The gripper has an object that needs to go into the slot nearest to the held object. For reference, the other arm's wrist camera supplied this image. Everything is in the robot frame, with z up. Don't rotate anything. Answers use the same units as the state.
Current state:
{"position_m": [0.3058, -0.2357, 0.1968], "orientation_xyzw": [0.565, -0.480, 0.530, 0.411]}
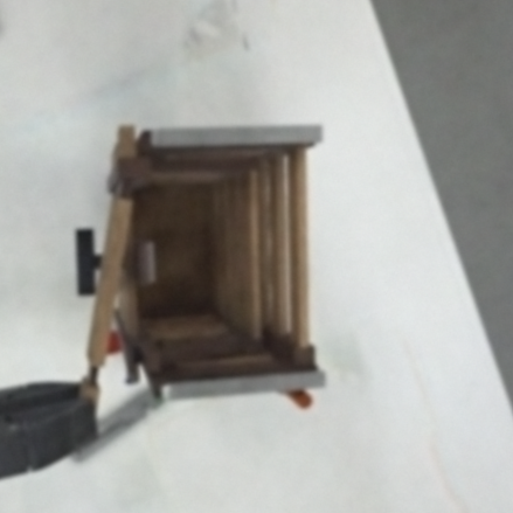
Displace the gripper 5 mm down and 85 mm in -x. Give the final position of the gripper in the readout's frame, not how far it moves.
[0.2208, -0.2357, 0.1918]
